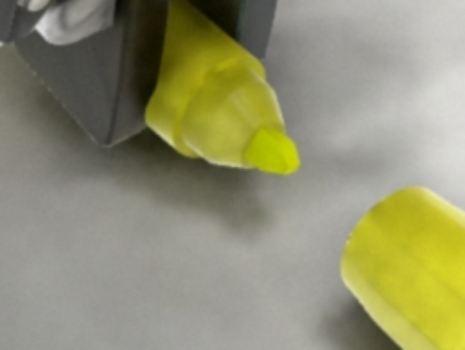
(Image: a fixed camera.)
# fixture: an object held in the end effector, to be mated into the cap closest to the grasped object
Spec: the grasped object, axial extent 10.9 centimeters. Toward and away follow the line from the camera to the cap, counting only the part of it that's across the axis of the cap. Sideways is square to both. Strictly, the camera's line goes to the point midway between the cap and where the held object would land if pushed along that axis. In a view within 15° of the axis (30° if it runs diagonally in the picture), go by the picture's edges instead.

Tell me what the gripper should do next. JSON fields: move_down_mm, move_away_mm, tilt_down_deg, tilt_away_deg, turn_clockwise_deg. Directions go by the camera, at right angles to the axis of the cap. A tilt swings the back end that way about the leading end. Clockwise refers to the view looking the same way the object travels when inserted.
{"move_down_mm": -1.6, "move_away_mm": 1.1, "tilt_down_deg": -1, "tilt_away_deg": 2, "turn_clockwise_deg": 0}
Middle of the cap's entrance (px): (388, 238)
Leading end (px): (294, 172)
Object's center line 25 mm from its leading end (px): (174, 69)
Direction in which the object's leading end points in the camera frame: [0.62, 0.56, -0.55]
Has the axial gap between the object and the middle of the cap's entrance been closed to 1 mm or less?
No
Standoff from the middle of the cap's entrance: 16.7 mm
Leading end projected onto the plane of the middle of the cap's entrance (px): (376, 244)
